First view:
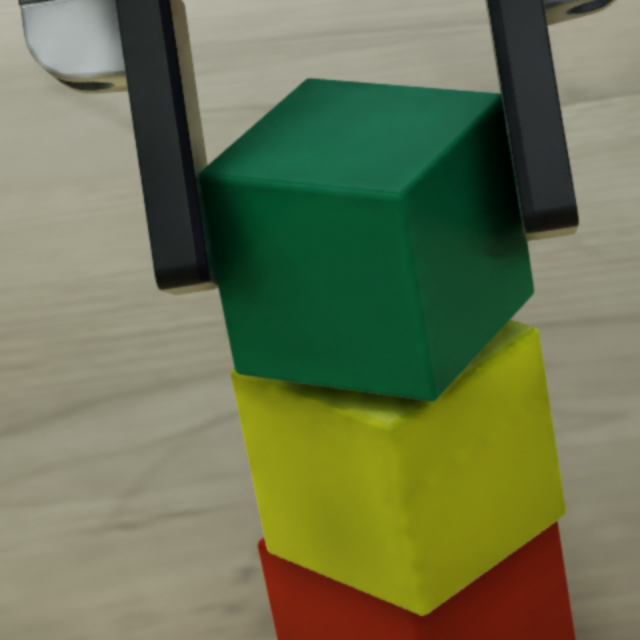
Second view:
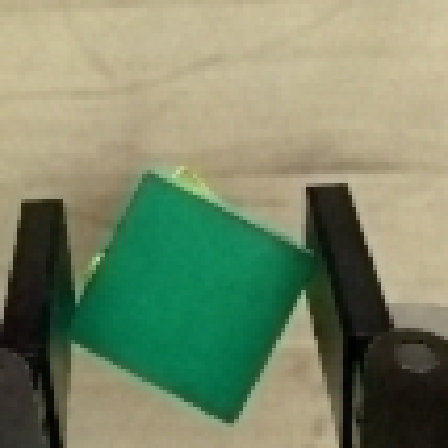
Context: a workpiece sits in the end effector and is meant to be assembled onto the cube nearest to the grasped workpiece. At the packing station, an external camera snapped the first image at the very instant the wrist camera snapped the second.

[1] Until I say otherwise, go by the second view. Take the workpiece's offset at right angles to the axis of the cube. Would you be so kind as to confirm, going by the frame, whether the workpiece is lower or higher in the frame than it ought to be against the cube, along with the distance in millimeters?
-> Higher, 1 mm
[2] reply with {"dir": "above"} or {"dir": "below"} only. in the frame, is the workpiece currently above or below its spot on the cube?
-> {"dir": "above"}
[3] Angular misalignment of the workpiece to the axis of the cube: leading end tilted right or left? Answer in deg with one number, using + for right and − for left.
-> +0.4
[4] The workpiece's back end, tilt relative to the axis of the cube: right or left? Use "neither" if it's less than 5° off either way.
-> neither
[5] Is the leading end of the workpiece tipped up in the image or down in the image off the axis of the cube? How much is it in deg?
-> Up, 0.1°
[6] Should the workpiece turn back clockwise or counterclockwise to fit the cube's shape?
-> clockwise
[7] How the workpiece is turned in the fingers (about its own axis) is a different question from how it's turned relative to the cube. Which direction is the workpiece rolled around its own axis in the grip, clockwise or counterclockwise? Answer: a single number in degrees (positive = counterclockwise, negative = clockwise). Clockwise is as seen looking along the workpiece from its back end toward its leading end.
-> -30.5
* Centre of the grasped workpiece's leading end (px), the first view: [386, 335]
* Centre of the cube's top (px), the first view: [382, 347]
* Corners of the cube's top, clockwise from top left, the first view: [225, 369], [376, 274], [542, 325], [389, 428]
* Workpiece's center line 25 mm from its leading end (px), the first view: [356, 162]
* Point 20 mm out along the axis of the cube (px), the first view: [358, 211]
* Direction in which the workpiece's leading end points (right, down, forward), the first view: [0.18, 0.86, 0.49]
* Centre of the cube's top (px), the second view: [192, 280]
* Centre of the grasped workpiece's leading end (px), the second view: [187, 273]
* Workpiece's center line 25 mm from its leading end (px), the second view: [189, 294]
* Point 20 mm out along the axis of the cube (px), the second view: [195, 296]
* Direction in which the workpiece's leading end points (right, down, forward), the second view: [0.04, 0.04, 1.00]
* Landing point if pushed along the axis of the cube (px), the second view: [187, 272]
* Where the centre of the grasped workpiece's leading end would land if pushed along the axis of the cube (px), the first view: [389, 352]
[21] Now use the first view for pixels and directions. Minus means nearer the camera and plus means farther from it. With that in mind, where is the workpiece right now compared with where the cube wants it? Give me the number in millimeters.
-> -2 mm
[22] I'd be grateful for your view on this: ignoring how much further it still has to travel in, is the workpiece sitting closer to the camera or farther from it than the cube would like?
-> closer
